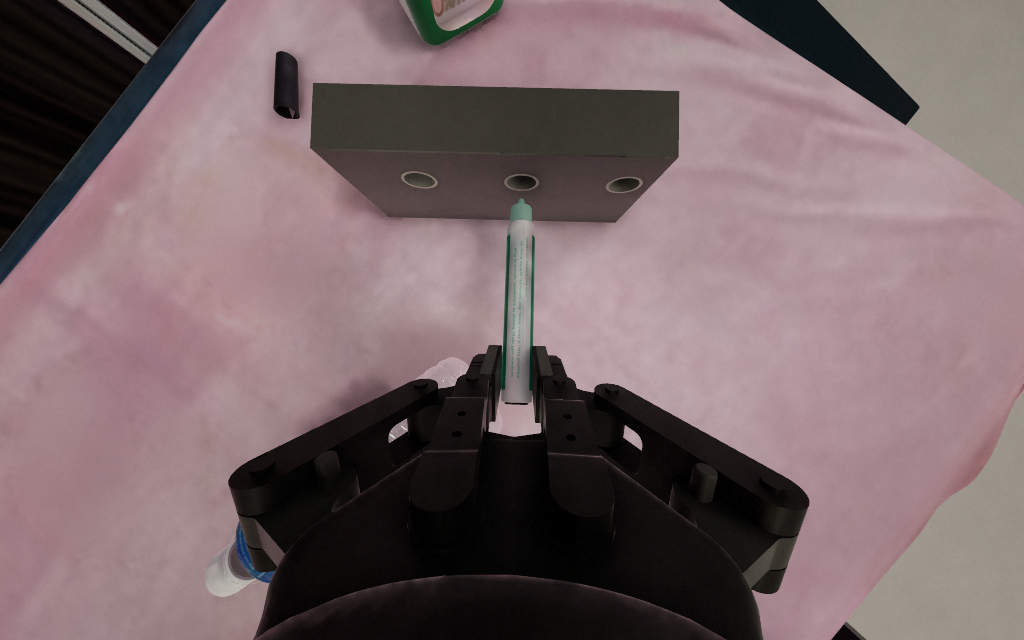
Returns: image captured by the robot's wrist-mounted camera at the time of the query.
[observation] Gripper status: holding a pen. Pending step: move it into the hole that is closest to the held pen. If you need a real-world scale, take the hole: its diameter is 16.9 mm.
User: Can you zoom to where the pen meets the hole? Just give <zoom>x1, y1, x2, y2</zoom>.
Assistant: <zoom>460, 170, 590, 300</zoom>
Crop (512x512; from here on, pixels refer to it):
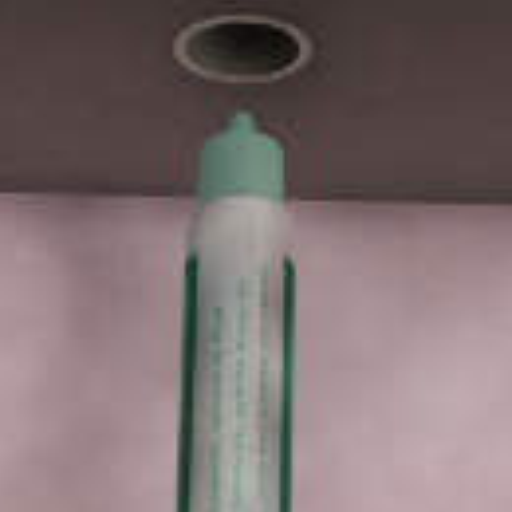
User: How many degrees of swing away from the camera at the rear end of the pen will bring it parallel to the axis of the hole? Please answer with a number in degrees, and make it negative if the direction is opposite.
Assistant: +12.5
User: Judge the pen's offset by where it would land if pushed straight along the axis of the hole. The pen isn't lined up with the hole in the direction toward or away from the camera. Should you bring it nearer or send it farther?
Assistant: Nearer
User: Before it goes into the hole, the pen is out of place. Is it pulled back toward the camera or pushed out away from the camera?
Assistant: Pushed out
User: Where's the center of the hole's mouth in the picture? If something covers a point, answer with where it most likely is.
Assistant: (242, 50)
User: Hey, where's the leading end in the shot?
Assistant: (242, 113)
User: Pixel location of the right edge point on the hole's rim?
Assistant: (300, 51)
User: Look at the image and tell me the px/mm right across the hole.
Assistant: 6.8
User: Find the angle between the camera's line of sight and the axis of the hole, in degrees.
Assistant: 64.0
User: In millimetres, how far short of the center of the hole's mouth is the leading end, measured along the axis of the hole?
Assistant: 6.9 mm
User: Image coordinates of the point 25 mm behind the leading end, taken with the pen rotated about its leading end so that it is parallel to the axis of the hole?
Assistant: (237, 276)
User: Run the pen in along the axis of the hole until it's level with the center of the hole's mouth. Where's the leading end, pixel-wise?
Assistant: (243, 68)
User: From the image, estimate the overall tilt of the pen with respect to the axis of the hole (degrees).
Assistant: 12.5
